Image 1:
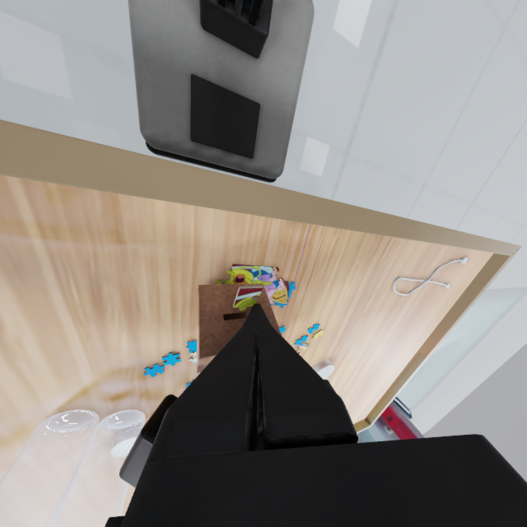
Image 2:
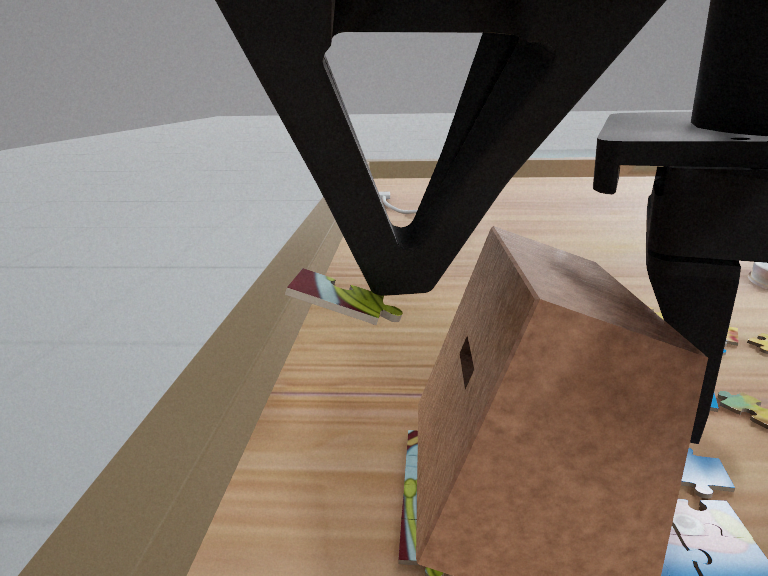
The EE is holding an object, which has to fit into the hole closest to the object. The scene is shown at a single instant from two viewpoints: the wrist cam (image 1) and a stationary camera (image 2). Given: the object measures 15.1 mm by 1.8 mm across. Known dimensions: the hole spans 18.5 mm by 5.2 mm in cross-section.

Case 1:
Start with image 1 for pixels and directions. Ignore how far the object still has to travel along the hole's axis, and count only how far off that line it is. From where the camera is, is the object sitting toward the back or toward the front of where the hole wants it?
front
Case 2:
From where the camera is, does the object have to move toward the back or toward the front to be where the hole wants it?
back
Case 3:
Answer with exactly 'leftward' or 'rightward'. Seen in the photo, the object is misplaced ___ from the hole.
rightward
